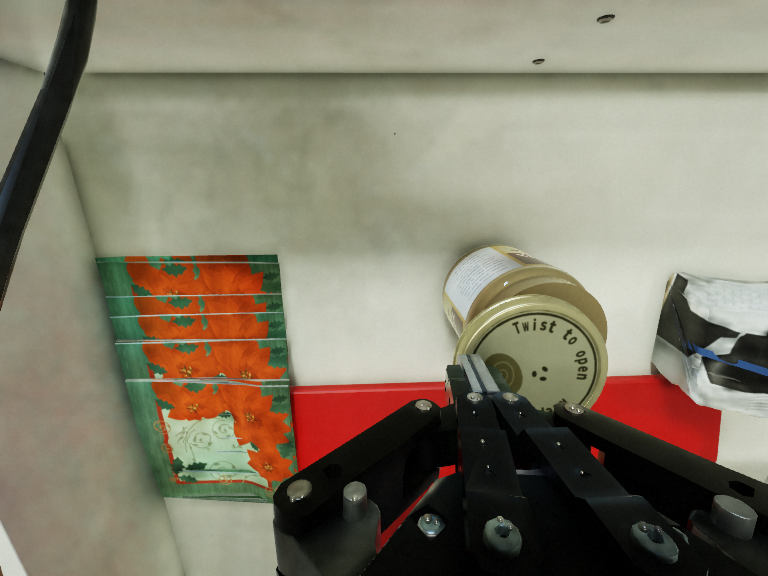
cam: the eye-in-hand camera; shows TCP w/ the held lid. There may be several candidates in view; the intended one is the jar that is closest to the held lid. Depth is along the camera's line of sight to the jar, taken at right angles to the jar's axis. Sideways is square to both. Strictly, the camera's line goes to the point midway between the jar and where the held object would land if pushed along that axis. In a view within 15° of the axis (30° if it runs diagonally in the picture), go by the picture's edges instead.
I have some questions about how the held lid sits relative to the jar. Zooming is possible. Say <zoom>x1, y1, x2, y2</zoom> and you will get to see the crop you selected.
<zoom>370, 170, 690, 490</zoom>
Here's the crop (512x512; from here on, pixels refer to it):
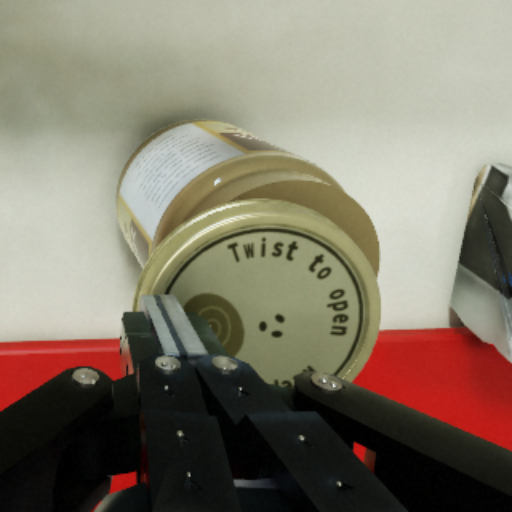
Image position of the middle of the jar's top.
(279,276)
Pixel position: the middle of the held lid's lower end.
(249,310)
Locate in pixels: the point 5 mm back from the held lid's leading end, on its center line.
(255,318)
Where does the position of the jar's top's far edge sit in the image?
(336,337)
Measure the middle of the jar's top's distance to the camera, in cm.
19.7 cm
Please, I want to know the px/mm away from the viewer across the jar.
2.6
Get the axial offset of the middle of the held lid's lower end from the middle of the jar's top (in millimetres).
8
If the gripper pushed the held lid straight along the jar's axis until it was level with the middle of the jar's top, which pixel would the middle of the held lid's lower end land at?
(238,298)
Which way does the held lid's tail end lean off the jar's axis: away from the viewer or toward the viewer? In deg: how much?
7° toward
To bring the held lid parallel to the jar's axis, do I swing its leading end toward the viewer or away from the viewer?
Toward
